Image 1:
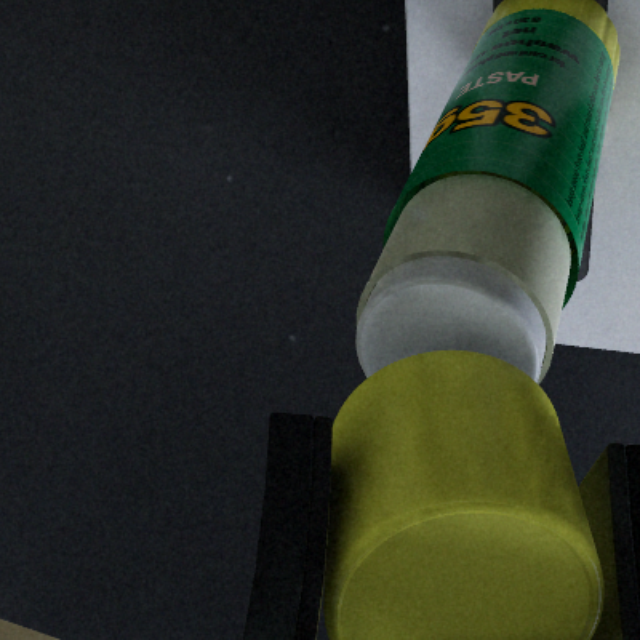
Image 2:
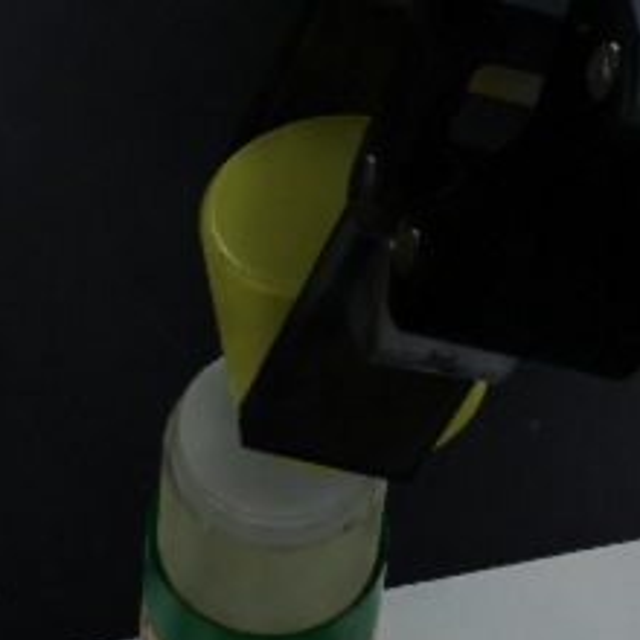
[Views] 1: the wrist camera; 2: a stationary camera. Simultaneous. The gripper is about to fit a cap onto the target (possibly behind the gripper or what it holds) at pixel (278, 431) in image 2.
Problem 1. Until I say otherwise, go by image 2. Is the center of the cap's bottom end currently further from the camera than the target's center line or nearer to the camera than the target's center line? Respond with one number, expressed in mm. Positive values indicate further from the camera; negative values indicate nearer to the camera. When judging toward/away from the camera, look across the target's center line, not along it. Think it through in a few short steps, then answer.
Image 2: leading end at [360, 379], target at [278, 431]
Image 1: leading end at [445, 449], target at [445, 358]
Let g be the gap along the axis, d the offset away from image 2's camera, and s the offset to the right in image 2
s ≈ 8.9 mm
In image 2 it looks 7.0 mm out along the axis: 0.5 g + 0.87 d - 0.01 s = 7.0
In image 1 it looks 11.2 mm out along the axis: 0.64 g + 0.06 d + 0.77 s = 11.2
Solving: g = 6.4 mm, d = 4.5 mm
Final answer: 4.5
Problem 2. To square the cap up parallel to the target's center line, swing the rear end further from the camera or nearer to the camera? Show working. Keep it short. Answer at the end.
Leading end at [360, 379]
20 mm back along its center line: [339, 258]
If it were straight, that would be at [371, 291]
The difference has a component of 33.6 px further from the camera
At about 7.47 px/mm, that's 33.6 / 7.47 = 4.5 mm
Its rear end leans asin(4.5 / 20) = 13° that way, so its leading end points nearer to the camera
Final answer: nearer
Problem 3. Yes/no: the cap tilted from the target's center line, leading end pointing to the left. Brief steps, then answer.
Leading end at [360, 379]
20 mm back along its center line: [339, 258]
If it were straight, that would be at [371, 291]
The difference has a component of 35.8 px to the left
At about 8.76 px/mm, that's 35.8 / 8.76 = 4.1 mm
Its rear end leans asin(4.1 / 20) = 12° that way, so its leading end points to the right
Final answer: no
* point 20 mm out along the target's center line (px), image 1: [409, 463]
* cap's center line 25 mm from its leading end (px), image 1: [463, 586]
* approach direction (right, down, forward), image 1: [0.19, -0.53, 0.83]
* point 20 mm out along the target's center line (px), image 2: [287, 345]
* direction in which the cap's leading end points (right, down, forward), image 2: [0.12, 0.67, 0.73]
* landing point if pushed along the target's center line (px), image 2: [356, 407]
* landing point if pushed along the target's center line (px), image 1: [455, 417]
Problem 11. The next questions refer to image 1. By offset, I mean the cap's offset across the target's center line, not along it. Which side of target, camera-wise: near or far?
Far.
